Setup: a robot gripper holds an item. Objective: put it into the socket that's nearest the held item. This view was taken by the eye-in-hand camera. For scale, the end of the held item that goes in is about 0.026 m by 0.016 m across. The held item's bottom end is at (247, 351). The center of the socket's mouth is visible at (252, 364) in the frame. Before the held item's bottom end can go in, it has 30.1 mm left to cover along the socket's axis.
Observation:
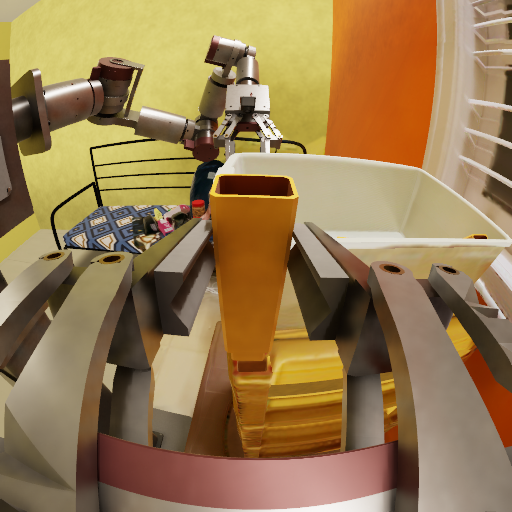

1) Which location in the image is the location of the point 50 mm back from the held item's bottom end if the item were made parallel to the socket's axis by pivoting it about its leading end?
(247, 309)
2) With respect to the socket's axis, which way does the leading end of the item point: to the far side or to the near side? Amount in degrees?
Far side, 7°
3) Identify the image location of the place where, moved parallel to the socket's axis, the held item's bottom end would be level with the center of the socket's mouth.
(248, 370)
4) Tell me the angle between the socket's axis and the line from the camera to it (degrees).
31°
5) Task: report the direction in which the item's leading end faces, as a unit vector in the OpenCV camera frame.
[-0.04, 0.75, 0.66]
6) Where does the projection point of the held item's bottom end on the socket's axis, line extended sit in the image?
(252, 345)
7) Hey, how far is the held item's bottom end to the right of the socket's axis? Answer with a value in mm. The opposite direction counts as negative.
-3.8
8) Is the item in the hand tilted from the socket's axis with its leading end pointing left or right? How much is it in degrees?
Left, 1°
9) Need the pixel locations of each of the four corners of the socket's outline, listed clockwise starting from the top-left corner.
(237, 356), (266, 355), (267, 371), (237, 372)
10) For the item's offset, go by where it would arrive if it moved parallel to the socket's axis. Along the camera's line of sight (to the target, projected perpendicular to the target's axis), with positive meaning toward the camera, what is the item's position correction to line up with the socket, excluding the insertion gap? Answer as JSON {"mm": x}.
{"mm": -6.6}
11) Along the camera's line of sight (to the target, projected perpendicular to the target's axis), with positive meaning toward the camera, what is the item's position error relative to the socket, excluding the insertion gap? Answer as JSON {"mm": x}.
{"mm": 6.6}
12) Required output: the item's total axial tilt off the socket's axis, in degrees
7°
